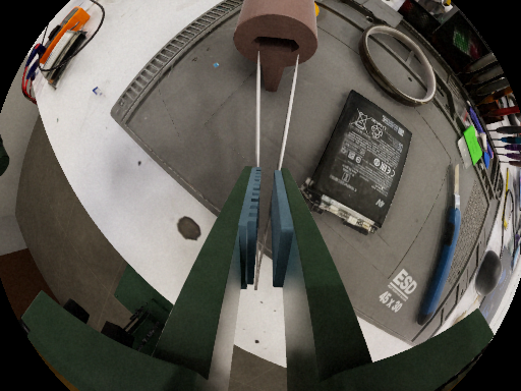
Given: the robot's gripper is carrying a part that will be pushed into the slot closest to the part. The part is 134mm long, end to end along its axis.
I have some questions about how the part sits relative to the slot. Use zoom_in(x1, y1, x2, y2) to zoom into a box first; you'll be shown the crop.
zoom_in(180, 20, 380, 220)
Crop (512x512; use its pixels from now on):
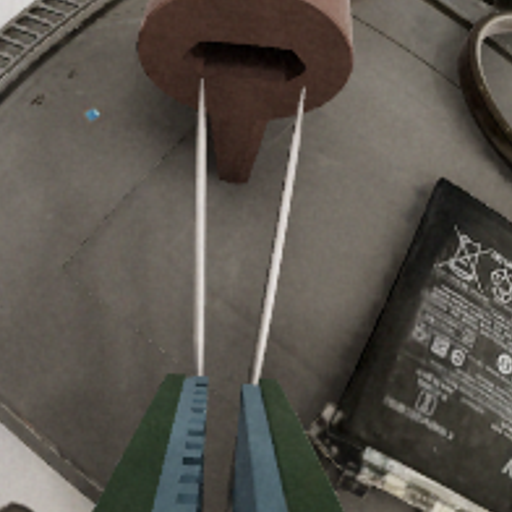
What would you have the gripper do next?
Tilt the part's back end 16° toward the viewer, pivoting on its leading end. Move the part 1.9 mm to the left and 2.6 mm toward the viewer. Then push it straight in.
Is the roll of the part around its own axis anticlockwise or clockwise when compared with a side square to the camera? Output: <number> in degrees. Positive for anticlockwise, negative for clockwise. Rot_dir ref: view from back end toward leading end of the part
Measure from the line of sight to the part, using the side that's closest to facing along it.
-1
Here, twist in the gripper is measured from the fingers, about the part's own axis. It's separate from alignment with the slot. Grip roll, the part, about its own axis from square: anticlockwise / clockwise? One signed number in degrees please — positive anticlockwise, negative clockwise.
1
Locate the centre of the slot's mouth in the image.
[244, 61]
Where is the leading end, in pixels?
[252, 82]
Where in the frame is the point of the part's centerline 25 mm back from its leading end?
[242, 203]
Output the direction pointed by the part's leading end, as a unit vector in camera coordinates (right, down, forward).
[0.09, -0.95, -0.31]
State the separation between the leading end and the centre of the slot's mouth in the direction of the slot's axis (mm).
3.1
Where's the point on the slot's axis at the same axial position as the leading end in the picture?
[243, 72]
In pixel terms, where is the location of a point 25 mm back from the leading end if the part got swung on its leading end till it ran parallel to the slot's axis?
[243, 191]
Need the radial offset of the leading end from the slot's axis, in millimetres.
3.3
